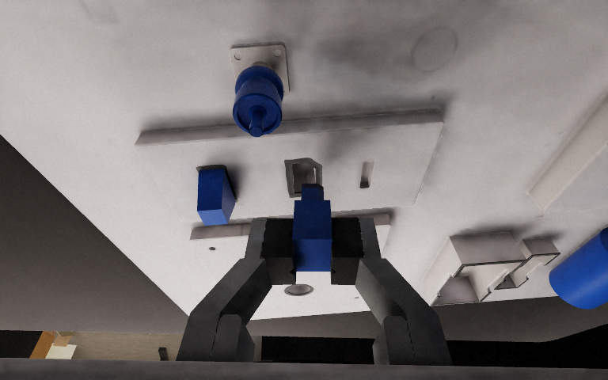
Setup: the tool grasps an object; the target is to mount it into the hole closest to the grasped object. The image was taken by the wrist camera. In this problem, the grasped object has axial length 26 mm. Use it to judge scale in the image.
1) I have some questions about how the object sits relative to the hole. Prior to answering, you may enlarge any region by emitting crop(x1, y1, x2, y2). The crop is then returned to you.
crop(240, 100, 400, 260)
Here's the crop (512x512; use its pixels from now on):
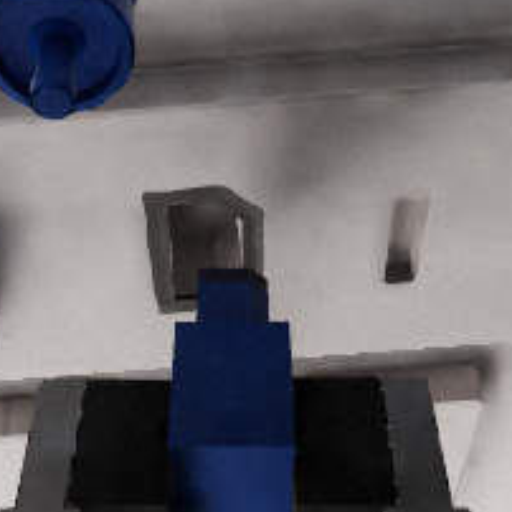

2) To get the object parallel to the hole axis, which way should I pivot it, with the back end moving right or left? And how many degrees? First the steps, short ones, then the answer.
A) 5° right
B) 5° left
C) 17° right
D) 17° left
Leading end at (234, 314)
20 mm back along its center line: (233, 453)
If it were straight, that would be at (249, 455)
The difference has a component of 15.4 px left
At about 9.24 px/mm, that's 15.4 / 9.24 = 1.7 mm
Its back end leans asin(1.7 / 20) = 5° that way, so its leading end points right
So: A

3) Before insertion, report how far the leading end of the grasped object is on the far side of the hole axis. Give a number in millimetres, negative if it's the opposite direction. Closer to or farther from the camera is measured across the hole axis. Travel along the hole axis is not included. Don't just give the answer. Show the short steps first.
Leading end at (234, 314), hole at (206, 254)
Gap along the axis ≈ 13.5 mm
Pushed straight in, it lands at (226, 237)
Its miss has a component of 14.8 px closer to the camera
Scale that way ≈ 5.23 px/mm
Offset = 14.8 / 5.23 = 2.8 mm
So: -2.8
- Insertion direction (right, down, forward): [-0.06, -0.74, 0.67]
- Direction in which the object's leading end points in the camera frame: [0.03, -0.73, 0.68]
